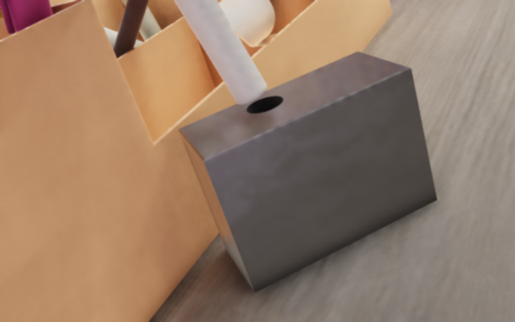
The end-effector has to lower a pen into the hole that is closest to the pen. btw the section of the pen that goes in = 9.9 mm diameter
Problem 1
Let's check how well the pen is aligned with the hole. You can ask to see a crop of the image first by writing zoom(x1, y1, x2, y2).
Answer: zoom(160, 0, 330, 170)
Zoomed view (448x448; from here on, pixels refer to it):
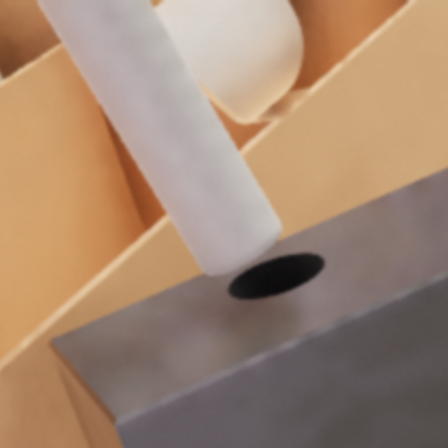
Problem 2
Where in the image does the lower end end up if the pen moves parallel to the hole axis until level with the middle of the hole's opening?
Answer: (258, 290)
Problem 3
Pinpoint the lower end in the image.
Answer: (247, 255)
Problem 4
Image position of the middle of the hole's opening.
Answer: (276, 275)
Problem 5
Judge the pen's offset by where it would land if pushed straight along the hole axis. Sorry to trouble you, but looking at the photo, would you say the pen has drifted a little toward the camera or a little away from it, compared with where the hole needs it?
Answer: toward
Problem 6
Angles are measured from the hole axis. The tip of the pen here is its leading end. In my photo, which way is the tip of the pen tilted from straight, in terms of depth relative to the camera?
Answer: Toward the camera
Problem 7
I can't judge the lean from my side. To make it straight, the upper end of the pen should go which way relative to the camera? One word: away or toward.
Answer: toward
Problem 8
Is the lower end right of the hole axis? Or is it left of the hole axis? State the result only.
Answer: Left
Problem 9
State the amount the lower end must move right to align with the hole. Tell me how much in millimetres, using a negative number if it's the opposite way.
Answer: 2
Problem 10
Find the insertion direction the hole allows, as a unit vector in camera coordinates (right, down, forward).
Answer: [0.29, 0.85, 0.43]
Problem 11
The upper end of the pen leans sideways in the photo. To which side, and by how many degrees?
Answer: Left, 13°
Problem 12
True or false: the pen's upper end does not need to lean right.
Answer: false
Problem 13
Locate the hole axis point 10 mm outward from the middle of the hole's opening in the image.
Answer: (249, 193)
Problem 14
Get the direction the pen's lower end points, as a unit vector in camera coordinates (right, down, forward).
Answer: [0.51, 0.82, 0.27]
